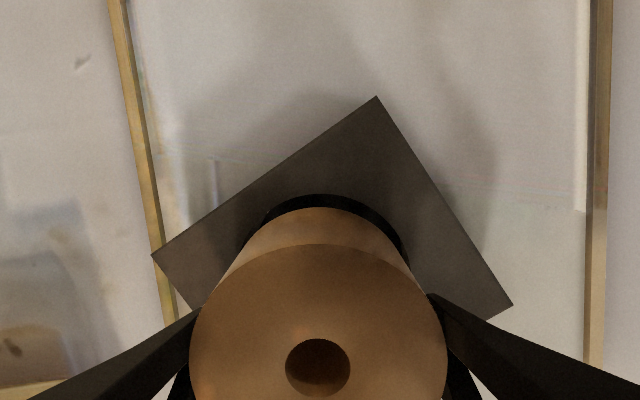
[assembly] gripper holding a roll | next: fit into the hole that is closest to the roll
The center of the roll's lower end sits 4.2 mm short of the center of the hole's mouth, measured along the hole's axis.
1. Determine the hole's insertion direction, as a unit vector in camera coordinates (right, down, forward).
[0.08, -0.17, 0.98]

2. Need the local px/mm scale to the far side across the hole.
2.4

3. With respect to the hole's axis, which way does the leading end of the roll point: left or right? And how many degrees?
4.2° left

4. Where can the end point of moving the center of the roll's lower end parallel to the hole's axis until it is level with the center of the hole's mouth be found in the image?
[320, 288]

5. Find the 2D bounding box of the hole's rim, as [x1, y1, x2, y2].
[237, 193, 411, 359]

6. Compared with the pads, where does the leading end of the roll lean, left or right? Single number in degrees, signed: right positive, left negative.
0.2

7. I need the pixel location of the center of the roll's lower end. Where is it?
[319, 293]

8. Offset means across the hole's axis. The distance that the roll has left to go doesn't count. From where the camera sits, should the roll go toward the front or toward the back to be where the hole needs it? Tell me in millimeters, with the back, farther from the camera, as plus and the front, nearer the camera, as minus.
-3.8 mm

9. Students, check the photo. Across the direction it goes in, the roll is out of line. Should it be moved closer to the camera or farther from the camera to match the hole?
Closer

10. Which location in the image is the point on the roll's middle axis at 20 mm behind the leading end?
[319, 318]

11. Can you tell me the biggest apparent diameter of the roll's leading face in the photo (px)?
176

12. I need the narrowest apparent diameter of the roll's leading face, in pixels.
165

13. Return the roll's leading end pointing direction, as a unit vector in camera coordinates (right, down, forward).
[0.01, -0.17, 0.98]

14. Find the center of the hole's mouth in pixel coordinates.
[322, 280]
